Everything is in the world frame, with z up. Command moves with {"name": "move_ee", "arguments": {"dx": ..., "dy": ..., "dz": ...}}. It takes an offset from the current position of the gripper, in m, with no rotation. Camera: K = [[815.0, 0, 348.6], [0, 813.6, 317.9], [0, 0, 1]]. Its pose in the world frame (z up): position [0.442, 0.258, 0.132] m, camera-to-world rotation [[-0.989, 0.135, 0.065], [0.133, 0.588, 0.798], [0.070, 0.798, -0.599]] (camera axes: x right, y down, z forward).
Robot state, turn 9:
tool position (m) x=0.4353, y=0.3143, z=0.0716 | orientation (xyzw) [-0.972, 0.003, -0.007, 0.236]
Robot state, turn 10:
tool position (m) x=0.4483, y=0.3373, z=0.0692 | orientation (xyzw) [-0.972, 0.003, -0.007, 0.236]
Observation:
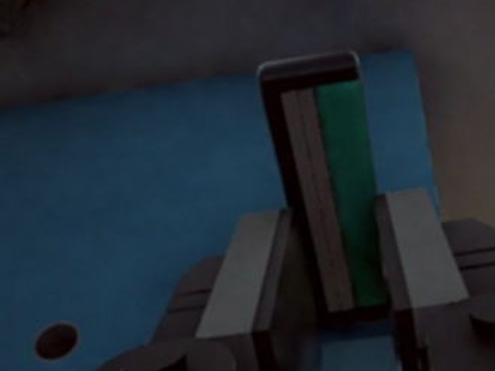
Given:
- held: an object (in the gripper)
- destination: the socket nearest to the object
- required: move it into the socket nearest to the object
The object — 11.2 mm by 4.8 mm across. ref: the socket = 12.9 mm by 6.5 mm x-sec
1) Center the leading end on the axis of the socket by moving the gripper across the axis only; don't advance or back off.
{"name": "move_ee", "arguments": {"dx": -0.0025, "dy": 0.0000, "dz": -0.0016}}

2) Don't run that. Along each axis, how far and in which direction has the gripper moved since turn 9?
x=0.0130, y=0.0230, z=-0.0024
